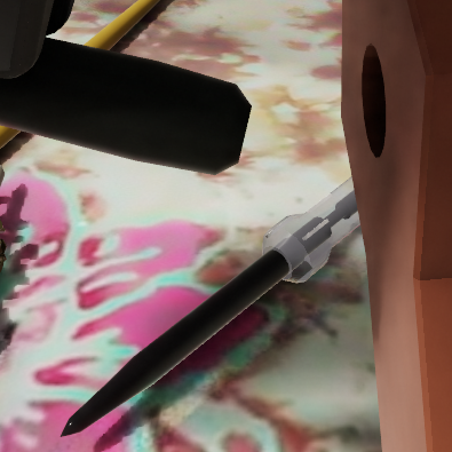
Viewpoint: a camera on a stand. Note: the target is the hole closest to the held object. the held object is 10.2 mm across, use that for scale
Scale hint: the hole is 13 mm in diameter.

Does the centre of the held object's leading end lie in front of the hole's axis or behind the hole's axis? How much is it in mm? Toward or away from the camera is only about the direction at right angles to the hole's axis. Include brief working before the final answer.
Leading end at (245, 134), hole at (373, 100)
Gap along the axis ≈ 15.3 mm
Pushed straight in, it lands at (392, 124)
Its miss has a component of 17.2 px toward the viewer
Scale that way ≈ 1.93 px/mm
Offset = 17.2 / 1.93 = 8.9 mm
=> In front, 8.9 mm
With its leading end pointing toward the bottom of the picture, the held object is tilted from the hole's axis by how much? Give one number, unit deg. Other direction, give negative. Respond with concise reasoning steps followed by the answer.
Leading end at (245, 134)
20 mm back along its center line: (48, 87)
If it were straight, that would be at (41, 149)
The difference has a component of 61.2 px toward the top of the picture
At about 10.14 px/mm, that's 61.2 / 10.14 = 6.0 mm
Its rear end leans asin(6.0 / 20) = 17° that way, so its leading end points toward the bottom of the picture
=> 17
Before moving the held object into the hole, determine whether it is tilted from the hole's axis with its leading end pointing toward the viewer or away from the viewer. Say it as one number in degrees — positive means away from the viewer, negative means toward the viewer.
-3
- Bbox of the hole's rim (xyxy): [361, 44, 385, 157]
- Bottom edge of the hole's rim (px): (377, 158)
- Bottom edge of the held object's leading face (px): (235, 176)
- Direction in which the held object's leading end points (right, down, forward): [0.97, 0.23, 0.10]
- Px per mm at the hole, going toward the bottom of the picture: 8.7
